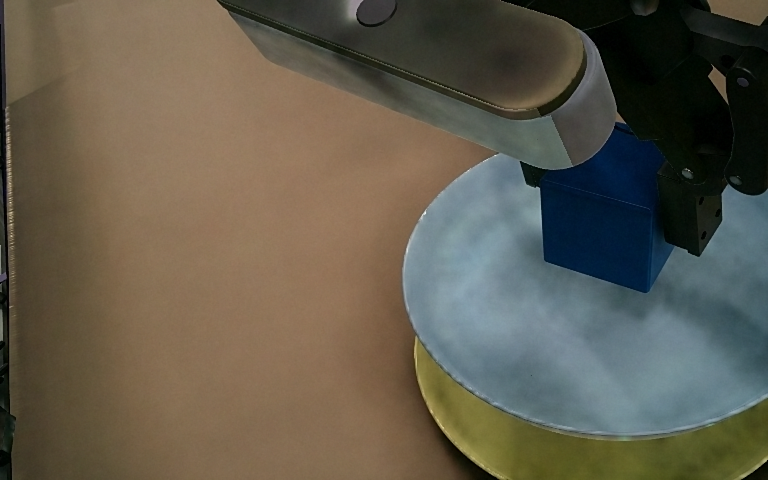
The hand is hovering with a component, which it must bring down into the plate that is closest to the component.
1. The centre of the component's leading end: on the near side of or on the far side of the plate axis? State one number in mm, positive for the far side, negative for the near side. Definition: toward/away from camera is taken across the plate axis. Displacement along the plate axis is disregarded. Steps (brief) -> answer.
Leading end at (616, 243), plate at (607, 258)
Gap along the axis ≈ 1.4 mm
Pushed straight in, it lands at (616, 245)
Its miss has a component of 13.0 px to the far side
Scale that way ≈ 1.58 px/mm
Offset = 13.0 / 1.58 = 8.2 mm
Answer: 8.2
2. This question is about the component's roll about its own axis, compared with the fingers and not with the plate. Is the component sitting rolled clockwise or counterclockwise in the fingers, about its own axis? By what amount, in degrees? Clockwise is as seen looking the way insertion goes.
8 degrees counterclockwise
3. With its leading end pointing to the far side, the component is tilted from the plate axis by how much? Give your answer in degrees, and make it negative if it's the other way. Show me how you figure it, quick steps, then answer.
If it were straight, the component would be seen about 45° from end-on
It's seen about 46° from end-on
Its back end leans 46 - 45 = 1° to the far side, so its leading end points to the near side
Answer: -1
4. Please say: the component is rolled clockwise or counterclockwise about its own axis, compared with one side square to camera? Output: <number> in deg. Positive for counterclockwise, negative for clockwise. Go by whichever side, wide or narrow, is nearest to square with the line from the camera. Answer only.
-22
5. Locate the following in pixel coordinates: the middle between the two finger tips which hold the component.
(621, 208)
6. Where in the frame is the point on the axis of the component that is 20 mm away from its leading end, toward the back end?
(616, 210)
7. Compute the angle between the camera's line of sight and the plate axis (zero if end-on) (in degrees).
44
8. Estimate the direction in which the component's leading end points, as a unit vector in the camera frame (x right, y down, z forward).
[0.16, 0.72, 0.68]
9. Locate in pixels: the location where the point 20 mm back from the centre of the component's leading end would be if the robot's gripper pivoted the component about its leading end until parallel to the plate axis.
(617, 210)
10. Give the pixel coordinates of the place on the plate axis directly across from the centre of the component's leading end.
(607, 255)
